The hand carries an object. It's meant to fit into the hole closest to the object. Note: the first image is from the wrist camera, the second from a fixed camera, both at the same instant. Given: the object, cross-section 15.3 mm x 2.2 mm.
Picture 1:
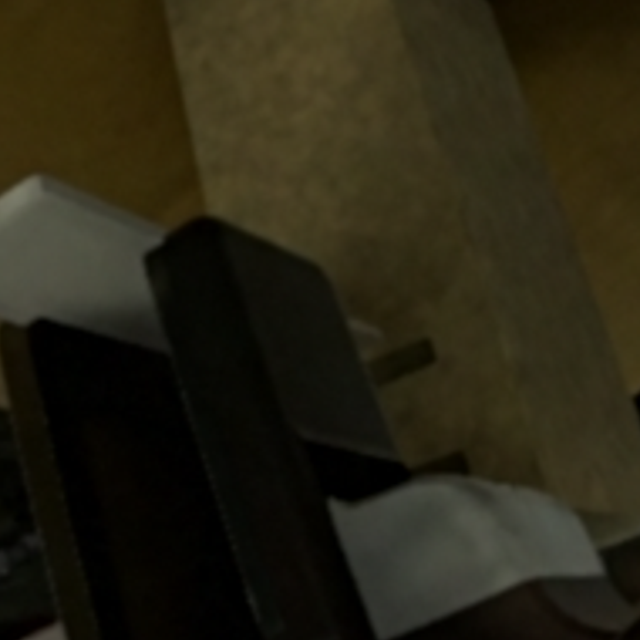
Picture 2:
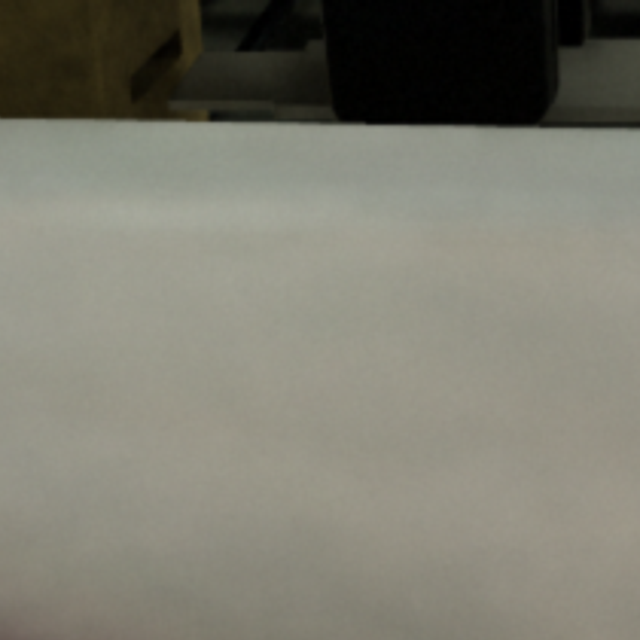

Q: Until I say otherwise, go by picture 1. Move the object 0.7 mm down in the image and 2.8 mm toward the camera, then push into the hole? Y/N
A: No. Roll the object 7 degrees clockwise, as seen from its back end. Then make that move, and push it straight in.
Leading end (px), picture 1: [337, 360]
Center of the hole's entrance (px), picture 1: [367, 376]
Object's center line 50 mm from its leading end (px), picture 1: [19, 248]
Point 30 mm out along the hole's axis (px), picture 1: [207, 324]
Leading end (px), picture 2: [184, 80]
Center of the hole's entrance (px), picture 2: [156, 66]
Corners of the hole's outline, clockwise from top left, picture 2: [128, 76], [180, 27], [182, 56], [131, 106]
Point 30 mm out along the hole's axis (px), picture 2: [428, 66]
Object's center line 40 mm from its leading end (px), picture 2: [553, 81]
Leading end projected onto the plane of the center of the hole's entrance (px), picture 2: [163, 80]
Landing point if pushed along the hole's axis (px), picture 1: [348, 363]
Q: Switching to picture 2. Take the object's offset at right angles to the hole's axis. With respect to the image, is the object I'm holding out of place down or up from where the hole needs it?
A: down
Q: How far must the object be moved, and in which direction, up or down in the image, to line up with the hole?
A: 1.5 mm up
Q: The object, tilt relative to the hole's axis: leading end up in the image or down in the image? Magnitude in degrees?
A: 0 degrees
